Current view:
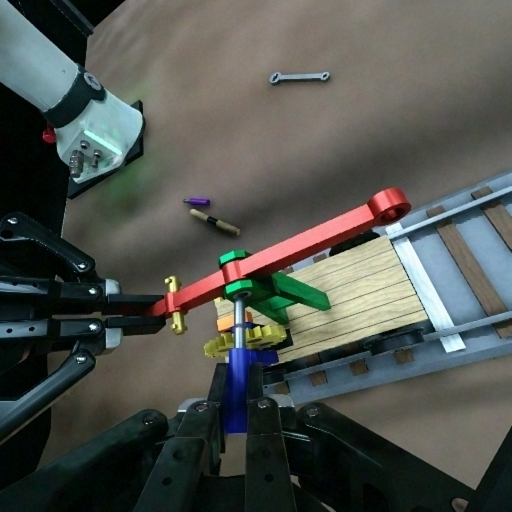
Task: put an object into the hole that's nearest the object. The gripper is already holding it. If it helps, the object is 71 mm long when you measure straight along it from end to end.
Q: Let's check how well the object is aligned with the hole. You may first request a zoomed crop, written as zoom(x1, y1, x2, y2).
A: zoom(190, 270, 290, 370)
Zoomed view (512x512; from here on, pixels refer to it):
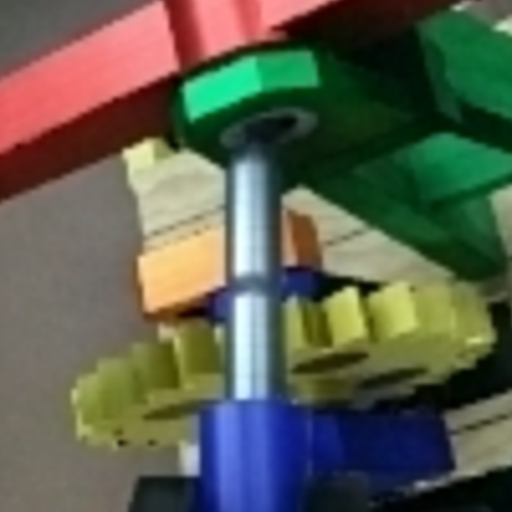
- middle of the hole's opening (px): (268, 128)
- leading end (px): (253, 148)
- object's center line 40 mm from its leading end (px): (255, 493)
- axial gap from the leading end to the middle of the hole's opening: 1 mm
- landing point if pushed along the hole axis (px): (250, 137)
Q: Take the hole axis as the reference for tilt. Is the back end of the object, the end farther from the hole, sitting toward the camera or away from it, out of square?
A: Toward the camera
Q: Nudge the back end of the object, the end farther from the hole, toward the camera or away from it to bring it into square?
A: Away from it
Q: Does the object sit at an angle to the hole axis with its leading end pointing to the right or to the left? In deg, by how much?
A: right, 11°
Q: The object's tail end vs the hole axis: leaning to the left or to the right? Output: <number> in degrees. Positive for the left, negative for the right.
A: 11
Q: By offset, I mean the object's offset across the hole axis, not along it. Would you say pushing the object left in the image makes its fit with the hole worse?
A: Yes
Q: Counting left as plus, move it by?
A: -2 mm
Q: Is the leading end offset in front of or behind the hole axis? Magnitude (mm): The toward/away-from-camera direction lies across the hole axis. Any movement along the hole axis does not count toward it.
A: behind, 2 mm
